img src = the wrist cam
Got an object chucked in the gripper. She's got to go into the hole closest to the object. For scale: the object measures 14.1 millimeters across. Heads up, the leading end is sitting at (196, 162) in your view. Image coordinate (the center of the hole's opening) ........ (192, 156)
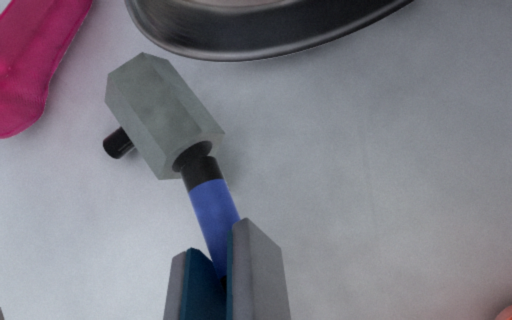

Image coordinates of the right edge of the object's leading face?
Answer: (214, 154)
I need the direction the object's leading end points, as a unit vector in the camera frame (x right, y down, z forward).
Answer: [-0.38, -0.86, 0.33]
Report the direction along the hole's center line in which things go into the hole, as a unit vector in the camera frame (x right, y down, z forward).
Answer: [-0.59, -0.75, 0.31]
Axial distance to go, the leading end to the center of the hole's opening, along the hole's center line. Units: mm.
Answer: 3.8 mm
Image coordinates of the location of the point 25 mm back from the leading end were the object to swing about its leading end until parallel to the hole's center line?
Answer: (236, 216)
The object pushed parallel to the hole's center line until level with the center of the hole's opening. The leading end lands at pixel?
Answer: (191, 154)
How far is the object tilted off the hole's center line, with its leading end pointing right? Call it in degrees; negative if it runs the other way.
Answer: 14
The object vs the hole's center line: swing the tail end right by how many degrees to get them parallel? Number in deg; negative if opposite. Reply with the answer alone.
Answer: 14
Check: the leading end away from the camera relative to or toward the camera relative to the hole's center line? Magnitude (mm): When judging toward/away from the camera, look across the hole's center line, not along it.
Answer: toward, 2.8 mm
